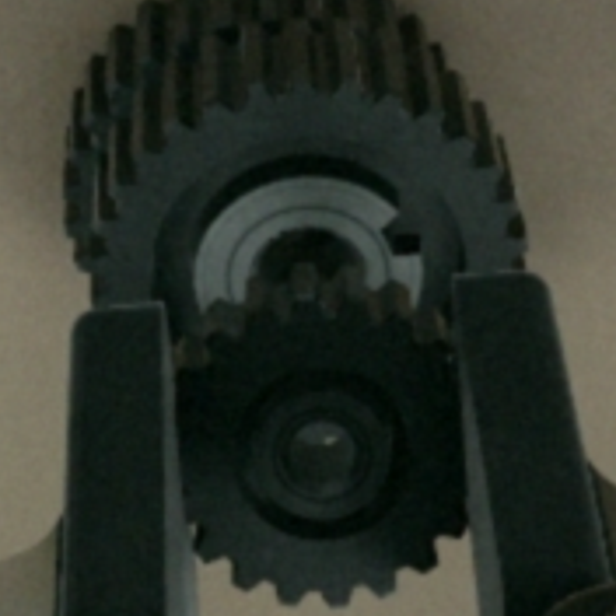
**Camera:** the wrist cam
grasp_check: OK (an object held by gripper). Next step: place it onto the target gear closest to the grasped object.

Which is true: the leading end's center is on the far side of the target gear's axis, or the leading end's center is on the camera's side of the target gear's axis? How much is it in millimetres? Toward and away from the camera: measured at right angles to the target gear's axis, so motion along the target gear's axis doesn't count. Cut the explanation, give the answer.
3.4 mm to the far side

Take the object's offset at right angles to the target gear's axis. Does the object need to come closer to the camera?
Yes.

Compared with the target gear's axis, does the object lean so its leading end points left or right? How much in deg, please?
0.0 deg

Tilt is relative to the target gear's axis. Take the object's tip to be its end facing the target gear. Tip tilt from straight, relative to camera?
17.5° away from the camera.

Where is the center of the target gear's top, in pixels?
[307, 276]

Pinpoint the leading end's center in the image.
[318, 414]

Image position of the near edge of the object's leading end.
[305, 260]

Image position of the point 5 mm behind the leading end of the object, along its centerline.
[320, 435]

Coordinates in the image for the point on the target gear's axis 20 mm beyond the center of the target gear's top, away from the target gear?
[320, 427]

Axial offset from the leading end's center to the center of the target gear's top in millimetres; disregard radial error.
13.4 mm

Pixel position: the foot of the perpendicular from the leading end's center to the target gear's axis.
[316, 375]

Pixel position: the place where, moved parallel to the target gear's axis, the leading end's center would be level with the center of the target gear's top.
[309, 315]

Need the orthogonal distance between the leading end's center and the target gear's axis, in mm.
3.4
